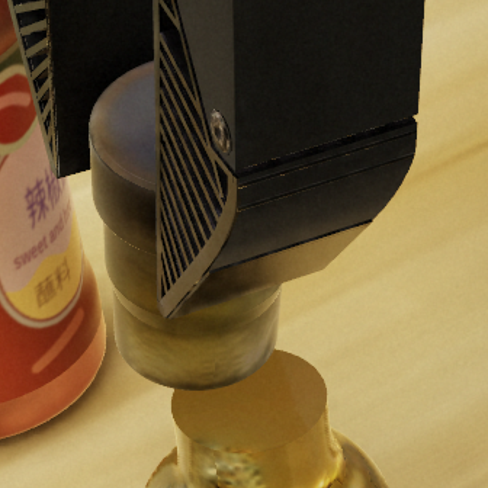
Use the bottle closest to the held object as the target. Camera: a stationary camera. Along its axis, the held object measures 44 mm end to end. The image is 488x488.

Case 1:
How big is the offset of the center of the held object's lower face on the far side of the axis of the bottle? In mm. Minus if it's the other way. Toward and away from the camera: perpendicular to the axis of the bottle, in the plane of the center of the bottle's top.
12

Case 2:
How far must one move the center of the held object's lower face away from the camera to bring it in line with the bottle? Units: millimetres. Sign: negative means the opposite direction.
-12

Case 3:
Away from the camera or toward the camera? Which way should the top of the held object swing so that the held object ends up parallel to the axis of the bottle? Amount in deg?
away, 5 degrees

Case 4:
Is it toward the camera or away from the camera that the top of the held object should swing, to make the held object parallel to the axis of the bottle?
away

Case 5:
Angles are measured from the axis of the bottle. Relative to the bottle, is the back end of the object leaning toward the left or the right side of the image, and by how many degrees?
Toward the right side, 6 degrees
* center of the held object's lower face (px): [196, 331]
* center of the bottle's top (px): [249, 398]
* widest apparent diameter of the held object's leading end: 163 px
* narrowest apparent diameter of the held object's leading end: 117 px
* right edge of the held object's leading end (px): [278, 326]
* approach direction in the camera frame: [0.11, 0.77, 0.63]
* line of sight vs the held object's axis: 45 degrees
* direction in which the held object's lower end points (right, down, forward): [-0.01, 0.72, 0.70]
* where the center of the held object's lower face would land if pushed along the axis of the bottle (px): [199, 355]
